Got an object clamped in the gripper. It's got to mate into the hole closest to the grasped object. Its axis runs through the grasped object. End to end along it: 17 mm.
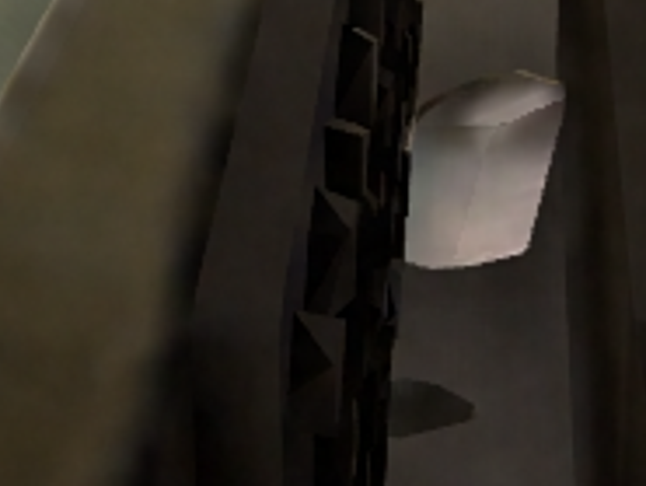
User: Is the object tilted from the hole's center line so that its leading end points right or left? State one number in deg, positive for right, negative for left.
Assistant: 0
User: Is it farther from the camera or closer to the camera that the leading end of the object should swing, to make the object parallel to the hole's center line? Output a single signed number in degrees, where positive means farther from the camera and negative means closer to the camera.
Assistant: 0
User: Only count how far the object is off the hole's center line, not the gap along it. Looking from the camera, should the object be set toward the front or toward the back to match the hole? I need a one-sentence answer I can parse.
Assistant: It should be set toward the front.
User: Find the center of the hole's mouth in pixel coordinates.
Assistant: (401, 408)
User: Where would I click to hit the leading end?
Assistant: (453, 256)
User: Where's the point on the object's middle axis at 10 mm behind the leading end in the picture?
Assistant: (478, 160)
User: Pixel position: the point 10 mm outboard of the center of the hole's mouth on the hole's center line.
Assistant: (419, 334)
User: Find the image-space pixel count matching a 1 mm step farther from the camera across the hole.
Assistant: 18.0
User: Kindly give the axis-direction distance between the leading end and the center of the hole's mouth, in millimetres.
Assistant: 16.3
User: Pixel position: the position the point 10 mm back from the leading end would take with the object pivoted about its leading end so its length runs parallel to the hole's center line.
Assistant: (478, 160)
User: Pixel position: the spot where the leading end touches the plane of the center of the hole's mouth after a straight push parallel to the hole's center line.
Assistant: (419, 384)
